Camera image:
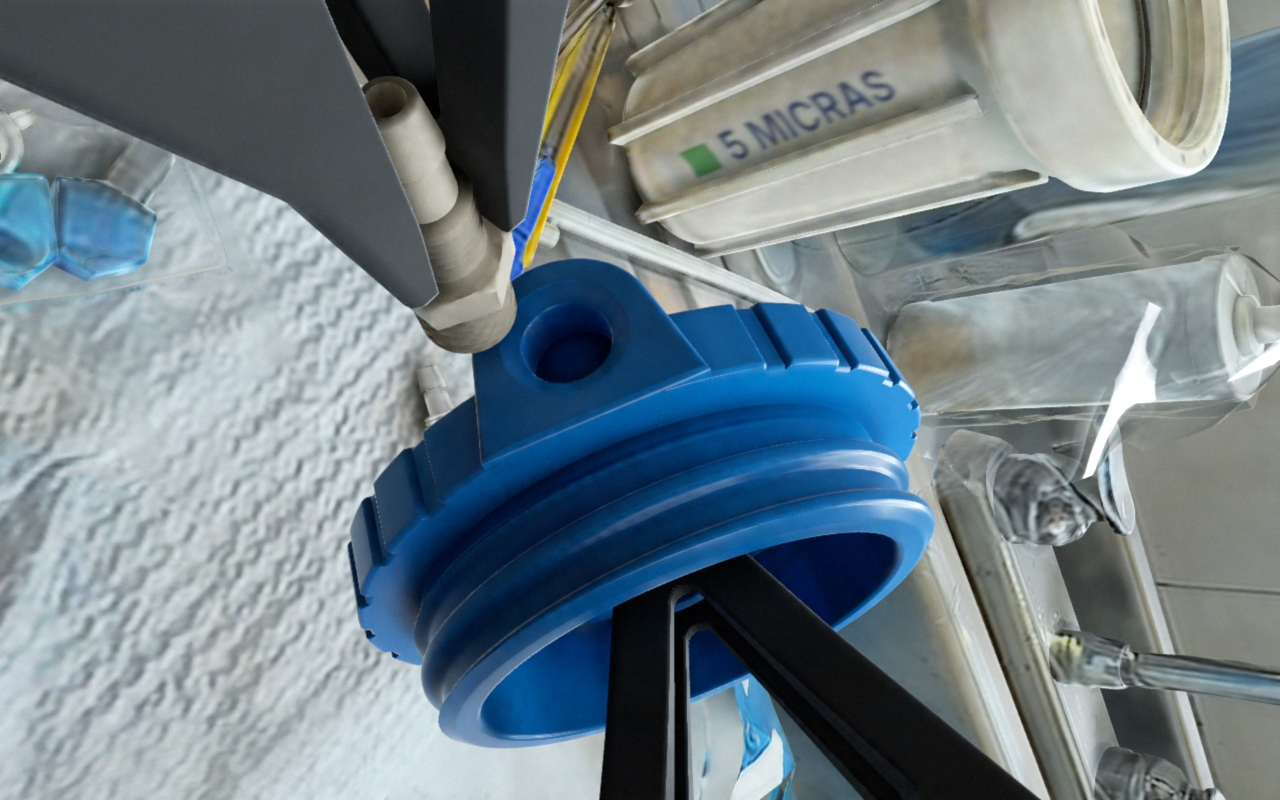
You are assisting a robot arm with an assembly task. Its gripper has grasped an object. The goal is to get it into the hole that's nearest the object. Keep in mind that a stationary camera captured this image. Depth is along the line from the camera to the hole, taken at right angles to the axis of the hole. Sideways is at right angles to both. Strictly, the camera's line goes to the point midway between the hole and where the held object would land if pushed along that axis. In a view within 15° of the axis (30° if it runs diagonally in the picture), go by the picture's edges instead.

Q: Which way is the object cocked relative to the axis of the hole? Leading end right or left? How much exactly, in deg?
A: Left, 5 degrees
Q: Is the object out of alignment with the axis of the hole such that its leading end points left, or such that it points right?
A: Left
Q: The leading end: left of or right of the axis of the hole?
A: Left
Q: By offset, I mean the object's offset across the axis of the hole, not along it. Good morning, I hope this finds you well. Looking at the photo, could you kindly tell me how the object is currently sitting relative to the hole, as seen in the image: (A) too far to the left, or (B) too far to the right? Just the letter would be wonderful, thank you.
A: A
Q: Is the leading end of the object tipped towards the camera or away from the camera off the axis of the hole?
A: Away
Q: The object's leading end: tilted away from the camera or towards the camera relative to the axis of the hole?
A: Away
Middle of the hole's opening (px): [563, 334]
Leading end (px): [468, 311]
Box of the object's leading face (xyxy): [420, 268, 516, 355]
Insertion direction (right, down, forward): [0.17, 0.47, 0.87]
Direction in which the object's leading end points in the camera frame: [0.00, 0.34, 0.94]
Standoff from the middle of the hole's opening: 8.1 mm
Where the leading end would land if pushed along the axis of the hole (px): [487, 342]
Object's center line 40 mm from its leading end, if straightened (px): [335, 89]
